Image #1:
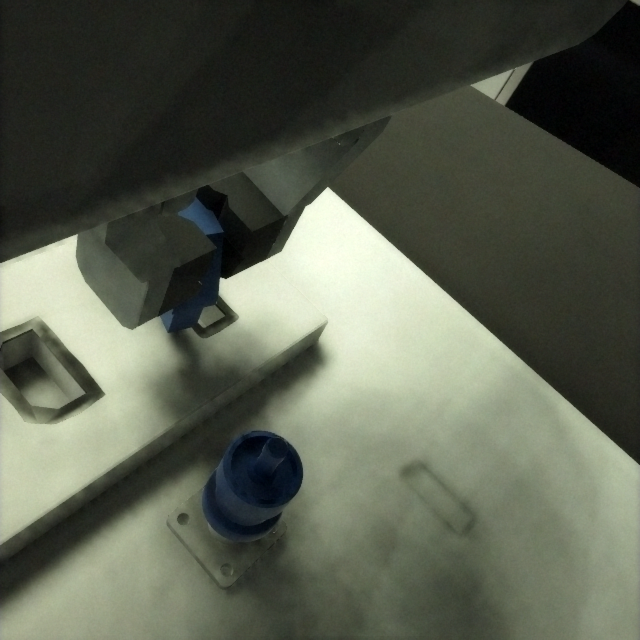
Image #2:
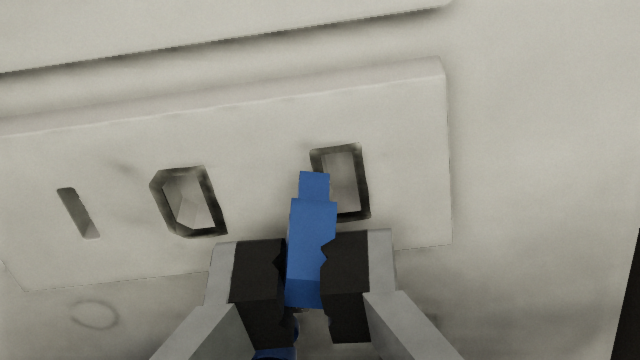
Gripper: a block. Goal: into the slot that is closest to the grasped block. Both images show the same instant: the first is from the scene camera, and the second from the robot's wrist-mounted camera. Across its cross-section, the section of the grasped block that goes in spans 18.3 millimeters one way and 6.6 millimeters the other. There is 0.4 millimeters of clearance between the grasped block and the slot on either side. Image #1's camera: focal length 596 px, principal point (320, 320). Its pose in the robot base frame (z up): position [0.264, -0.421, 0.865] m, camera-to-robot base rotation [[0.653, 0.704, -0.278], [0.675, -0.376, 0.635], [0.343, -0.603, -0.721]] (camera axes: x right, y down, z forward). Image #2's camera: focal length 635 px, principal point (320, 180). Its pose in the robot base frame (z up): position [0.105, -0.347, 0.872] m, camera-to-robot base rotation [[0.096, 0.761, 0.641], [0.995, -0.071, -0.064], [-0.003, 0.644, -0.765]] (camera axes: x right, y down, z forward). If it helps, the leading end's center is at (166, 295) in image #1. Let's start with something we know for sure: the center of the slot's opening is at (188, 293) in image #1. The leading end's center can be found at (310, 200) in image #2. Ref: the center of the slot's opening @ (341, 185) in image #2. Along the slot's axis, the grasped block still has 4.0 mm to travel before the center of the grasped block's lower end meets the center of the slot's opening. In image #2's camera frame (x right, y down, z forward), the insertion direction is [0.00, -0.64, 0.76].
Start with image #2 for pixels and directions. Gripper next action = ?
Swing the block's tail end 4° nearer to the camera, pivoting on its leading end. Twist it 16° anticlockwise, as seen from its tail end. Shift the block 0.0073 m to the right and 0.0011 m nearer to the camera. Then slide it straight in.
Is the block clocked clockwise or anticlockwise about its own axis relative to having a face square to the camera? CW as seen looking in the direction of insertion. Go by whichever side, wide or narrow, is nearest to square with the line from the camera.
clockwise
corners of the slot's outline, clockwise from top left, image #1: (149, 272), (174, 260), (227, 315), (203, 328)
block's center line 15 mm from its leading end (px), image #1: (179, 252)
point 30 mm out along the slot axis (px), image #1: (216, 196)
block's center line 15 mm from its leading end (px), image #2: (308, 251)
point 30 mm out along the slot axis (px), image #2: (345, 283)
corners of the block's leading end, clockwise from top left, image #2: (300, 170), (329, 173), (320, 227), (292, 224)
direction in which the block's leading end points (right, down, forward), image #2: [0.02, -0.70, 0.71]
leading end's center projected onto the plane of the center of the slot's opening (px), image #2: (310, 188)
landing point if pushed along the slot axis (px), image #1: (163, 306)
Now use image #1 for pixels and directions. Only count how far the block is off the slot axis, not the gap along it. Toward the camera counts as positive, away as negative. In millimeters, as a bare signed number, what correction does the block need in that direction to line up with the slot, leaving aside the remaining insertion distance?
-5.7
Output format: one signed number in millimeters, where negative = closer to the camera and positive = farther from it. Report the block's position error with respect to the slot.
-5.7
